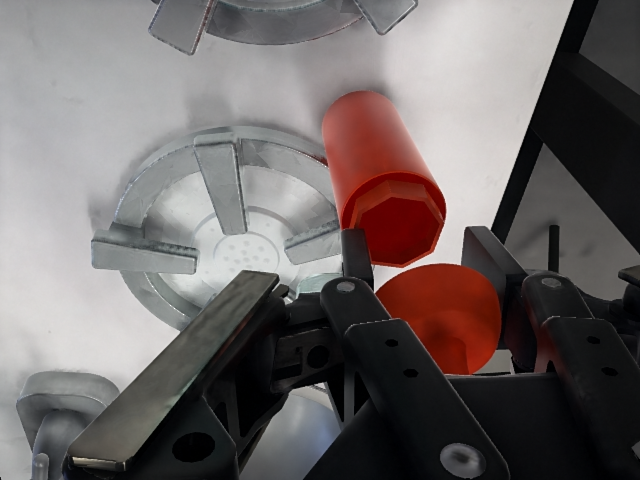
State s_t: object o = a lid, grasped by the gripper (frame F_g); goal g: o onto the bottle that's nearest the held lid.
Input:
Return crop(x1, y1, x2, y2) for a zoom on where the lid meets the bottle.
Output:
crop(280, 100, 570, 390)
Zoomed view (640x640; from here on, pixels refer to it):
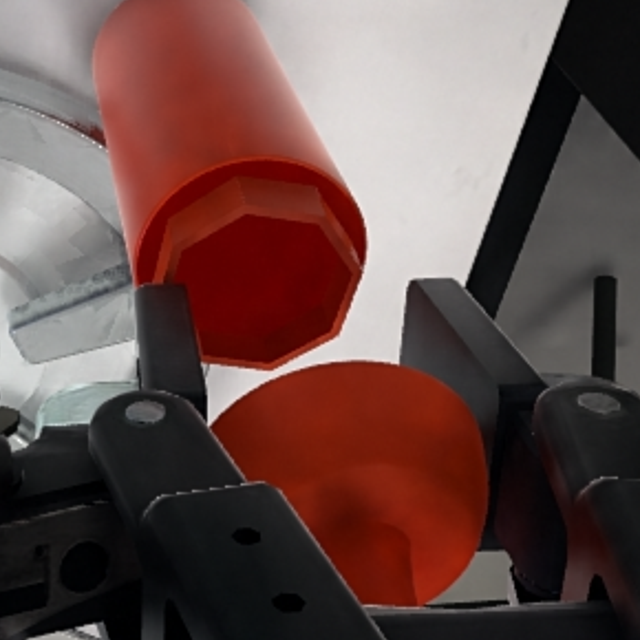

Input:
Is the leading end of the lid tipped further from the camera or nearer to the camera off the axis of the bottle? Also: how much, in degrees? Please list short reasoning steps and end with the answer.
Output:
If it were straight, the lid would be seen about 46° from end-on
It's seen about 47° from end-on
Its tail end leans 47 - 46 = 1° further from the camera, so its leading end points nearer to the camera
Final answer: Nearer, 1°

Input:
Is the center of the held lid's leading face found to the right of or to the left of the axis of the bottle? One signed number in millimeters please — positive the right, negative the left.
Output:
+3.3

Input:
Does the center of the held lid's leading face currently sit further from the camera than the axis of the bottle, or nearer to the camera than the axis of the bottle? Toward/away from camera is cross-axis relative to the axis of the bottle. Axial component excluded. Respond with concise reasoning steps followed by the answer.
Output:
Leading end at (332, 471), bottle at (258, 292)
Gap along the axis ≈ 32.4 mm
Pushed straight on, it lands at (287, 311)
Its miss has a component of 26.4 px further from the camera
Scale that way ≈ 5.6 px/mm
Offset = 26.4 / 5.6 = 4.7 mm
Final answer: Further
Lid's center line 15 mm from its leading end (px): (359, 568)
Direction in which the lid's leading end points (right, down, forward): [-0.03, -0.60, 0.80]
